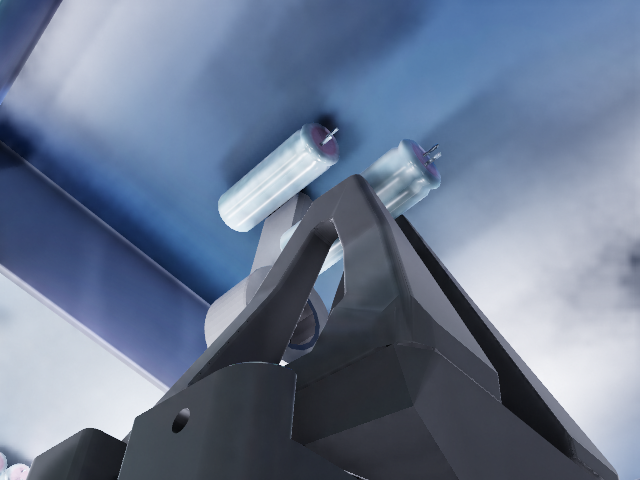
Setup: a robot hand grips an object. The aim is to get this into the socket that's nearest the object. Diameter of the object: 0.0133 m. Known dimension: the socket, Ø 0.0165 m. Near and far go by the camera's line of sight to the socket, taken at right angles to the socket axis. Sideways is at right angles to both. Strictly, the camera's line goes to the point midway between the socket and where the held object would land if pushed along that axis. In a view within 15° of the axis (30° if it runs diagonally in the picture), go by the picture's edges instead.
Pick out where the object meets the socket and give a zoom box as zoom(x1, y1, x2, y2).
zoom(130, 90, 450, 410)
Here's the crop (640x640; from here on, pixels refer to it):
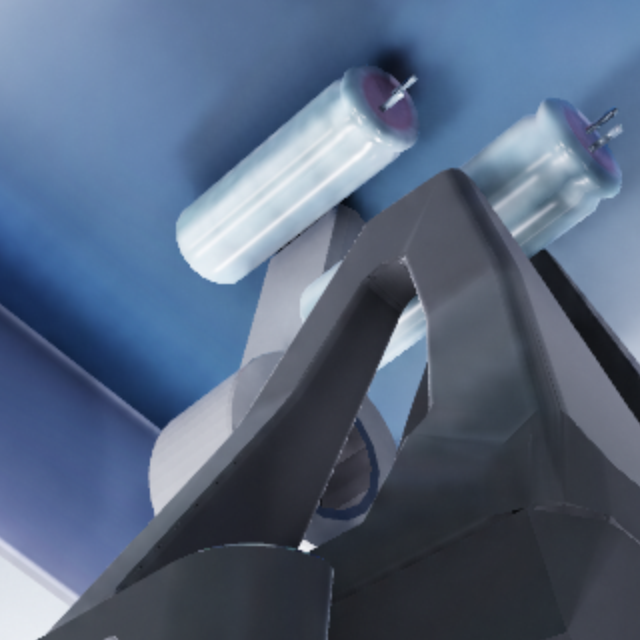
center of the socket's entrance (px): [321, 449]
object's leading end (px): [334, 335]
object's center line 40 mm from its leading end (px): [586, 142]
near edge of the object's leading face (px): [313, 347]
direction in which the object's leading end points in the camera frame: [-0.73, 0.56, 0.39]
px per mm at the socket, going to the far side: 5.1
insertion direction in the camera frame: [-0.66, 0.48, 0.58]
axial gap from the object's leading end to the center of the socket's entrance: 10.2 mm
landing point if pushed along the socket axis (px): [283, 372]
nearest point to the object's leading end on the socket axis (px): [374, 414]

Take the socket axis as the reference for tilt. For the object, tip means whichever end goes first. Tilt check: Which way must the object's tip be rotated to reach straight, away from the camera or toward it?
The tip must be rotated 12° away from the camera.

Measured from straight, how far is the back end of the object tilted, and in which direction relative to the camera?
12°, away from the camera

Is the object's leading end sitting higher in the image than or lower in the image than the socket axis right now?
higher

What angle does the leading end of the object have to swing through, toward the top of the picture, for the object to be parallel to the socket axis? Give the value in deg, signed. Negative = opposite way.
1
